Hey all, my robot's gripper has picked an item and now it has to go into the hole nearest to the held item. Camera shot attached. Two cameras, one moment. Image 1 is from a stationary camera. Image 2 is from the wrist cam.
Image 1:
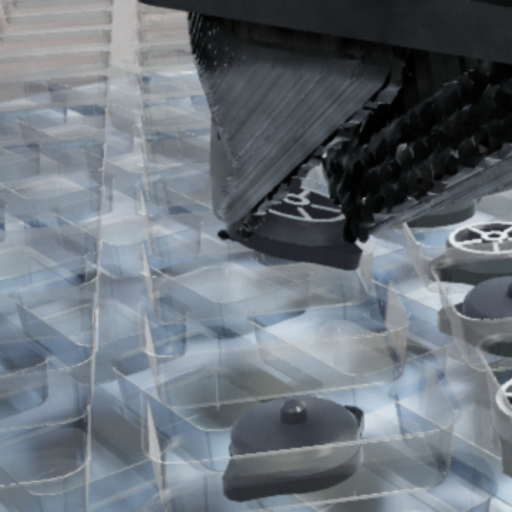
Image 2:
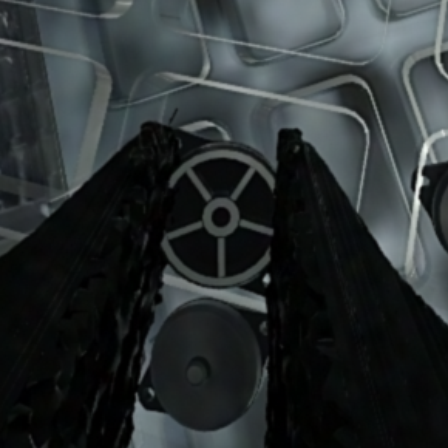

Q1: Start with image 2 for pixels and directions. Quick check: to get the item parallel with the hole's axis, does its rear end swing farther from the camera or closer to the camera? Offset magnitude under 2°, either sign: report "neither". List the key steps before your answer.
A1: Leading end at (221, 208)
10 mm back along its center line: (220, 222)
If it were straight, that would be at (200, 216)
The difference has a component of 17.7 px closer to the camera
At about 7.34 px/mm, that's 17.7 / 7.34 = 2.4 mm
Its rear end leans asin(2.4 / 10) = 14° that way, so its leading end points farther from the camera
Final answer: Farther
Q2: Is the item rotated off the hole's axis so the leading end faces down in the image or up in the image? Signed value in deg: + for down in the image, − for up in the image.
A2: -8
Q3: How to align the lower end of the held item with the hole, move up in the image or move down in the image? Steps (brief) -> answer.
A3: Leading end at (221, 208), hole at (236, 167)
Gap along the axis ≈ 13.6 mm
Pushed straight in, it lands at (245, 198)
Its miss has a component of 32.4 px down in the image
Scale that way ≈ 6.4 px/mm
Offset = 32.4 / 6.4 = 5.1 mm
Final answer: Up
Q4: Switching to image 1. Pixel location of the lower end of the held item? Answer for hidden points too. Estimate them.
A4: (285, 238)
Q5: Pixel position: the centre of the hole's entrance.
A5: (273, 308)
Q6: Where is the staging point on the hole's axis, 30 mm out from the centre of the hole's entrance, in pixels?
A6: (259, 131)
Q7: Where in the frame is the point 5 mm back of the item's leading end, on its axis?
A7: (292, 209)
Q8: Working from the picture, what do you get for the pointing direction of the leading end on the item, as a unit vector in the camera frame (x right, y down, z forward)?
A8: [-0.23, 0.92, 0.32]
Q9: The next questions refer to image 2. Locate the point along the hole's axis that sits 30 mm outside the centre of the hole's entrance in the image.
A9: (173, 181)
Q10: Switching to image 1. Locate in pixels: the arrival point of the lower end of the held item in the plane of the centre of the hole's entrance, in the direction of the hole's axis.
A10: (291, 317)
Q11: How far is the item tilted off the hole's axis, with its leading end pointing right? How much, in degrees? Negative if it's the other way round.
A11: -16
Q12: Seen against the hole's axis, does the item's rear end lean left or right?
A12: Right
